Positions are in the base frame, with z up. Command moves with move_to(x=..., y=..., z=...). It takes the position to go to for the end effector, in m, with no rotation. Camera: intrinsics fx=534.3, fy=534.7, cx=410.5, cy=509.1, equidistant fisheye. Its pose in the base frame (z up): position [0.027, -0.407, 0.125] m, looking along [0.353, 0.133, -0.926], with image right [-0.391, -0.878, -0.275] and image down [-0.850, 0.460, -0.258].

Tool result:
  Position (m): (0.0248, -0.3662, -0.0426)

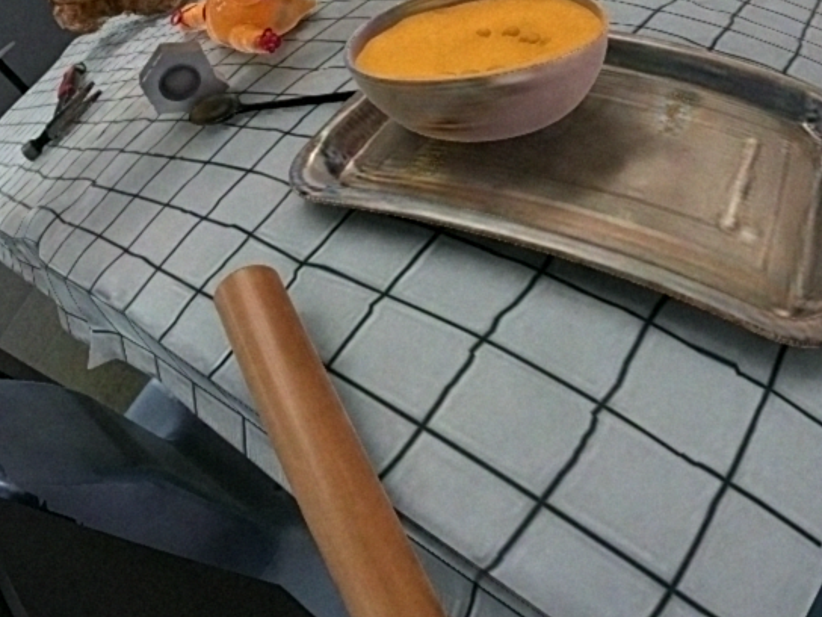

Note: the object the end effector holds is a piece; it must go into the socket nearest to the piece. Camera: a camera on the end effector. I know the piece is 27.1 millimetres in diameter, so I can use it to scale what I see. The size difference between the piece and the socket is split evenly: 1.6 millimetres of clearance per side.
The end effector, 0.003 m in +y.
move_to(x=0.0248, y=-0.3632, z=-0.0426)
